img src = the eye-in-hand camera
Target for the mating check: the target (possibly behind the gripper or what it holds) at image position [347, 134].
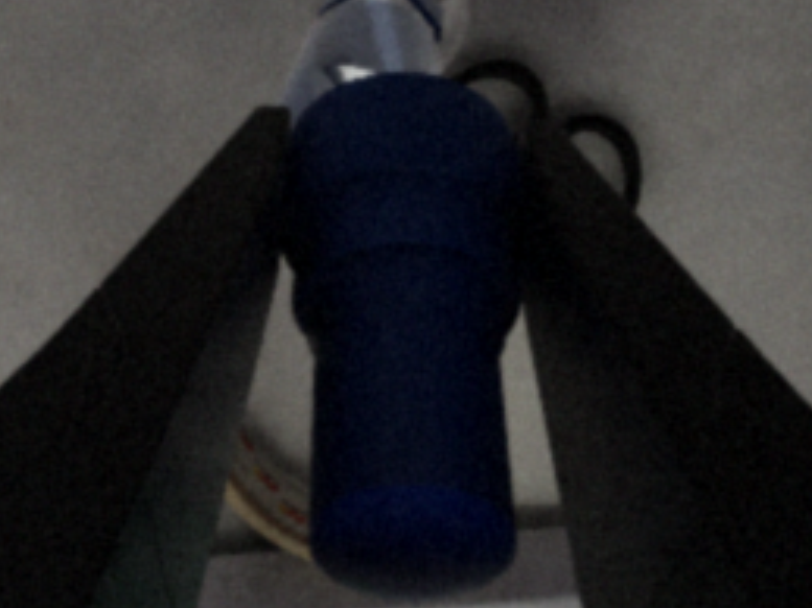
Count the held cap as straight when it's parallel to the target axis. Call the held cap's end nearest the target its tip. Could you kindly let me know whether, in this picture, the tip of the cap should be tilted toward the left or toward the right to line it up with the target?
The tip should be tilted toward the right.

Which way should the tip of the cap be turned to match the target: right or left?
Right

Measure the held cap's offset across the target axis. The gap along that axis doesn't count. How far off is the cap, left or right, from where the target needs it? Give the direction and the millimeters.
7.2 mm right

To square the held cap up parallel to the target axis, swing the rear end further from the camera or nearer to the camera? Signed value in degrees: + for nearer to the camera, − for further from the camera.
20.7

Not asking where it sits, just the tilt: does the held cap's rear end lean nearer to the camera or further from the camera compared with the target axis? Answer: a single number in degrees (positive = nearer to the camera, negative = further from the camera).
-20.7

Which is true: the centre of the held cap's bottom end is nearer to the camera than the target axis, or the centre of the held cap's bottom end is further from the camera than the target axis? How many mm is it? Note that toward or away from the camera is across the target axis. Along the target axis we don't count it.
Nearer, 2.5 mm

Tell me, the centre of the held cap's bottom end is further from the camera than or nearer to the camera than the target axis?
Nearer

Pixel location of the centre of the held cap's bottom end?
[400, 155]

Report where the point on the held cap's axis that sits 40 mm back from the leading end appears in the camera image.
[410, 495]

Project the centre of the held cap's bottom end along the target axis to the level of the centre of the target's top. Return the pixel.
[405, 131]

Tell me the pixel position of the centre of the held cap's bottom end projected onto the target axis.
[339, 158]

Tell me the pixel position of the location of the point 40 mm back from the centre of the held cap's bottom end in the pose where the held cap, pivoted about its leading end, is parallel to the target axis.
[363, 361]
